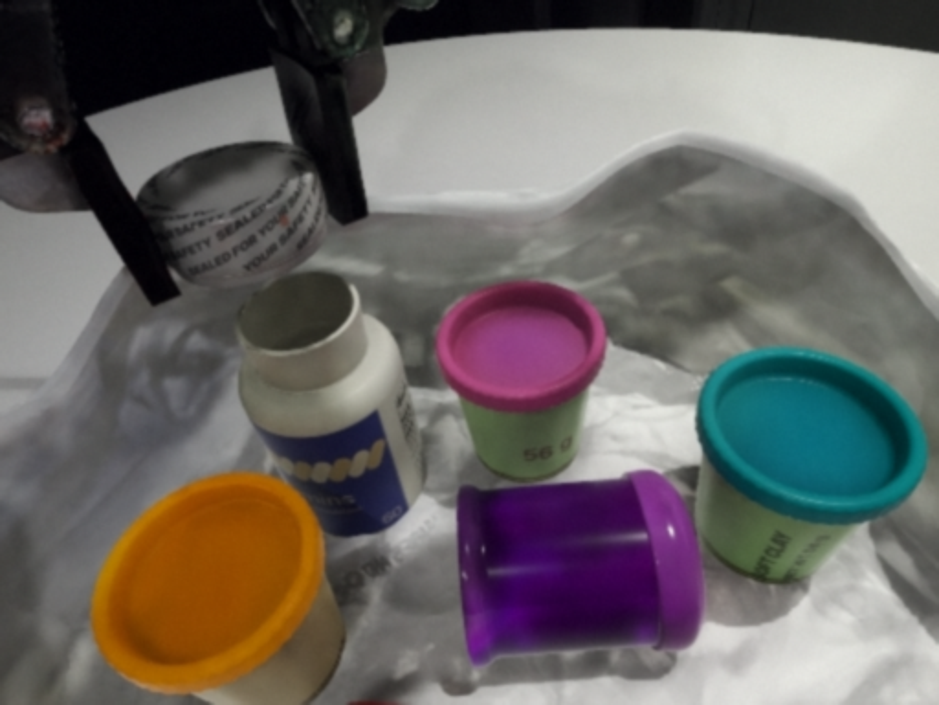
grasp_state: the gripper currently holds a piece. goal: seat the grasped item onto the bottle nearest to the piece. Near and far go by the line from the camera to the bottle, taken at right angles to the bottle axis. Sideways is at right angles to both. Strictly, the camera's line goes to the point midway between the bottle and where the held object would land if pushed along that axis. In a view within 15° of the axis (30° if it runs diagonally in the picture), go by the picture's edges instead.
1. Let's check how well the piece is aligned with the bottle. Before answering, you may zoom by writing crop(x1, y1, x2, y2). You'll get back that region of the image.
crop(100, 140, 430, 470)
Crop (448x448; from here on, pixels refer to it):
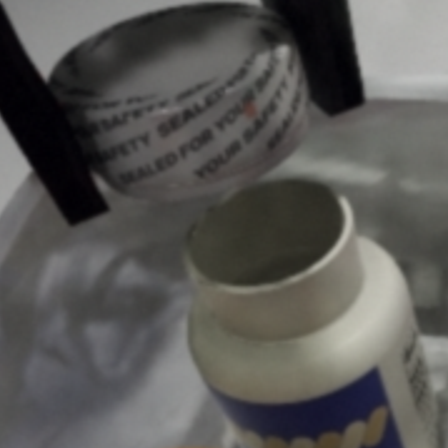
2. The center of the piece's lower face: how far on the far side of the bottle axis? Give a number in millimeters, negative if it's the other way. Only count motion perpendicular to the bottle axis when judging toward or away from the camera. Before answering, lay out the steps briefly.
Lower end at (206, 140), bottle at (267, 230)
Gap along the axis ≈ 19.3 mm
Pushed straight on, it lands at (240, 222)
Its miss has a component of 16.6 px away from the camera
Scale that way ≈ 3.09 px/mm
Offset = 16.6 / 3.09 = 5.4 mm
So: +5.4
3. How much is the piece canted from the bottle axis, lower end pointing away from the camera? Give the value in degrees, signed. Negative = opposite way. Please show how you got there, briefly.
If it were straight, the piece would be seen about 60° from end-on
It's seen about 62° from end-on
Its top leans 62 - 60 = 2° away from the camera, so its lower end points toward the camera
So: -2
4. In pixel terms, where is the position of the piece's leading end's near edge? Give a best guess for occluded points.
(226, 192)
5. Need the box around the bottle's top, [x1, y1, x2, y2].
[181, 178, 352, 290]
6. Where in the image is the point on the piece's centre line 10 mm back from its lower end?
(186, 91)
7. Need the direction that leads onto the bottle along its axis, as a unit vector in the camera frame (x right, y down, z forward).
[0.10, 0.70, 0.70]
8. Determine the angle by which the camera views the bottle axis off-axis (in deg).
53
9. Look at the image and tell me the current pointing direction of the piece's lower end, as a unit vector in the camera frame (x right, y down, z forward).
[0.09, 0.73, 0.68]
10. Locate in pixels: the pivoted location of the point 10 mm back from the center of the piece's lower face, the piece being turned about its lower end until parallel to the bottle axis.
(185, 92)
